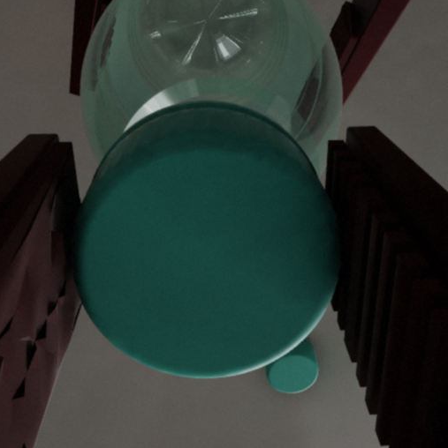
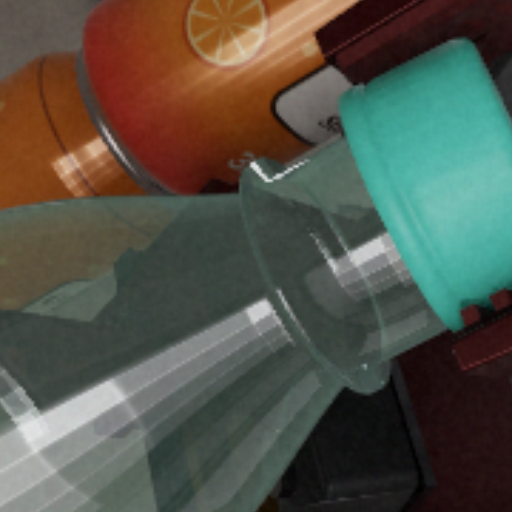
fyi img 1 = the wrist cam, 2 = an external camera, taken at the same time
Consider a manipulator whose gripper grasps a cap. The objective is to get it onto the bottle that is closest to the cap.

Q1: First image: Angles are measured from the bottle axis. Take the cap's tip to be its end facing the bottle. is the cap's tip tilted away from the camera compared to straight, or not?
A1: yes
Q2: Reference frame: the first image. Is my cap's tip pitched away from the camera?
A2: Yes.
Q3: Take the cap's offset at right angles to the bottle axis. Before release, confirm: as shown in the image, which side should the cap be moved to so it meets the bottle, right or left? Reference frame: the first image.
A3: Right
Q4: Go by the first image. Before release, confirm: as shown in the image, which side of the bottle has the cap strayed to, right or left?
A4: Left
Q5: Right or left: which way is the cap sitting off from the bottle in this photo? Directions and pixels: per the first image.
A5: left
